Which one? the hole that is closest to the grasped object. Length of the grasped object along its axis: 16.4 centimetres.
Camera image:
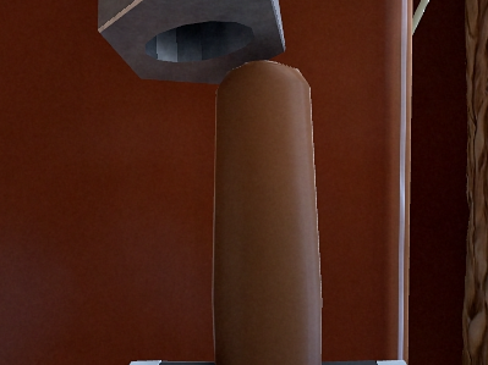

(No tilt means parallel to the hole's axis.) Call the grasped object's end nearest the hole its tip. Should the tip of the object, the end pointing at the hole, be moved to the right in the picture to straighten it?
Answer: No
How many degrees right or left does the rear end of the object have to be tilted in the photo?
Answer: 5° right.
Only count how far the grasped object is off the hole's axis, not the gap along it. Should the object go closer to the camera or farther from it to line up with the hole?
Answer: Closer
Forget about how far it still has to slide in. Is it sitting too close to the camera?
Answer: No
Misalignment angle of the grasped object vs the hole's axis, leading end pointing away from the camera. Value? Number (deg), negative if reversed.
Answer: -16
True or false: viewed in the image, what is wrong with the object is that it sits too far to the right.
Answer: True
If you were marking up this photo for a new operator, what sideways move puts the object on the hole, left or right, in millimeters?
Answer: Left, 10.5 mm
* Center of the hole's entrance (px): (198, 42)
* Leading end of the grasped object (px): (261, 67)
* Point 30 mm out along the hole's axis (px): (210, 217)
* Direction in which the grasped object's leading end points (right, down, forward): [-0.02, -0.99, 0.12]
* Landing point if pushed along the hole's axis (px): (259, 51)
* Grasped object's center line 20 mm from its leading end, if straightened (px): (275, 175)
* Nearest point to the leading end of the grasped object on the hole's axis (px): (199, 60)
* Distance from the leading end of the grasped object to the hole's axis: 11.4 mm
